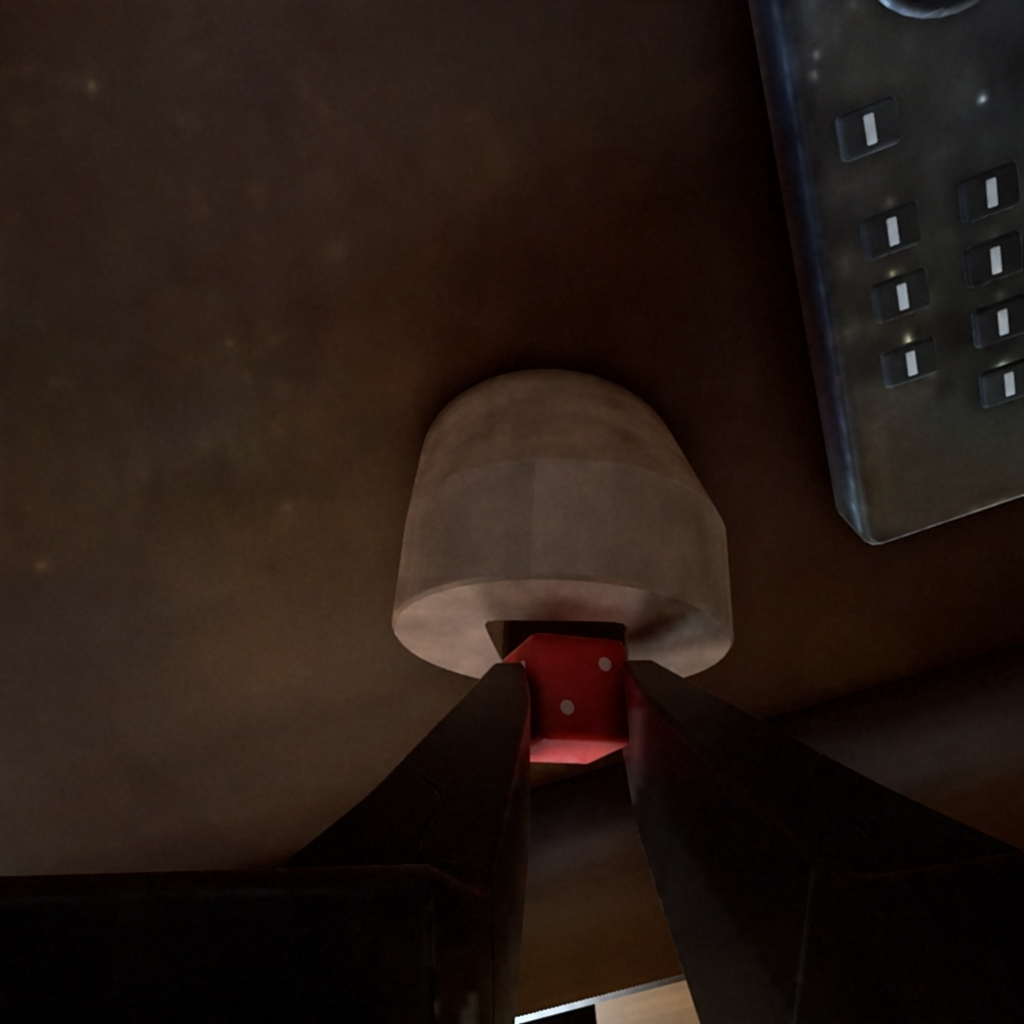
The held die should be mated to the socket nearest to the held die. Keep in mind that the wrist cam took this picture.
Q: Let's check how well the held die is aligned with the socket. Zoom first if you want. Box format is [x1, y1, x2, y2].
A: [430, 580, 660, 810]
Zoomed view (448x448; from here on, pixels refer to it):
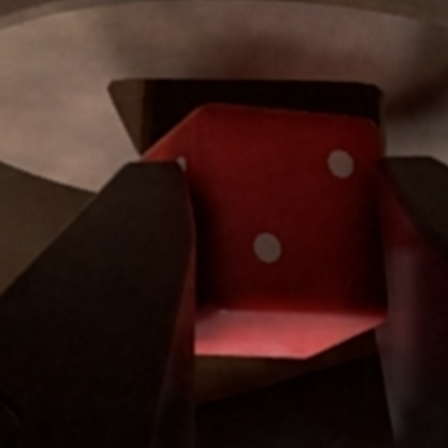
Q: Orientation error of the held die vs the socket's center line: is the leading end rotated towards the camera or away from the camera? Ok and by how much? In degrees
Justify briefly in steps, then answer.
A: Leading end at (252, 136)
10 mm back along its center line: (263, 276)
If it were straight, that would be at (247, 277)
The difference has a component of 0.5 px towards the camera
At about 3.41 px/mm, that's 0.5 / 3.41 = 0.1 mm
Its tail end leans asin(0.1 / 10) = 1° that way, so its leading end points away from the camera
Answer: 1° away
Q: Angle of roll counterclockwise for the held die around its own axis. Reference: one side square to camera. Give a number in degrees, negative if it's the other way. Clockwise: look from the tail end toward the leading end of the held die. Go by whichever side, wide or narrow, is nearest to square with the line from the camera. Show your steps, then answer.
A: Across its leading end, its midline runs from (161, 127) to (339, 143)
Square to the camera, that would run from (154, 142) to (350, 129)
So it's rolled about 26° clockwise
Answer: -26
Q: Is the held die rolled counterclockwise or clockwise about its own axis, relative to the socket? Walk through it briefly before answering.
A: Across its leading end, its midline runs from (161, 127) to (339, 143)
Matched to the socket, that would run from (155, 144) to (350, 127)
So it's rolled about 29° clockwise
Answer: Clockwise
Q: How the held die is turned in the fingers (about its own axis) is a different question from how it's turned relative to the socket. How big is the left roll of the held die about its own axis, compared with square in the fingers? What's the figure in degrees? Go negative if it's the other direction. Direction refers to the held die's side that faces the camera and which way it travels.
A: -20
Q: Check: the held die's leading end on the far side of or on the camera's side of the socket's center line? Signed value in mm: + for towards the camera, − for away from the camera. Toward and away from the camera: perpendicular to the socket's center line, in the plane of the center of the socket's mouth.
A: +0.4
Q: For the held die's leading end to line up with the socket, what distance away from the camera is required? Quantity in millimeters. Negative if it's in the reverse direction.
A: +0.4
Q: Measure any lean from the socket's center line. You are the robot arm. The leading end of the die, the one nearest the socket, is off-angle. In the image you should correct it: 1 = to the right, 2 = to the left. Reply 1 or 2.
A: 1
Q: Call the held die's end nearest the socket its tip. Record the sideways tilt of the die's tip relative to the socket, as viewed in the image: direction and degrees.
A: Left, 6°
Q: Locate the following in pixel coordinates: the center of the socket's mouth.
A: (252, 125)
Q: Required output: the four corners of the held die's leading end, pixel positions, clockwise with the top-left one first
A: (126, 159), (200, 93), (386, 111), (297, 173)
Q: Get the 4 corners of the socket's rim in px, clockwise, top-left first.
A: (100, 77), (385, 81), (387, 168), (142, 163)
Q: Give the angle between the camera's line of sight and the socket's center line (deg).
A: 72
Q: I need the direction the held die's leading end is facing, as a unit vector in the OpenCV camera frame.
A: [-0.04, -0.87, 0.48]
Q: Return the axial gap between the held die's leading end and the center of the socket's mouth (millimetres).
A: 0.9
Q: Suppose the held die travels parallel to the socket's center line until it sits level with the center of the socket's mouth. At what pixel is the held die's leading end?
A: (252, 123)
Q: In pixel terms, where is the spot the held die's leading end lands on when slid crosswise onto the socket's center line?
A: (252, 138)
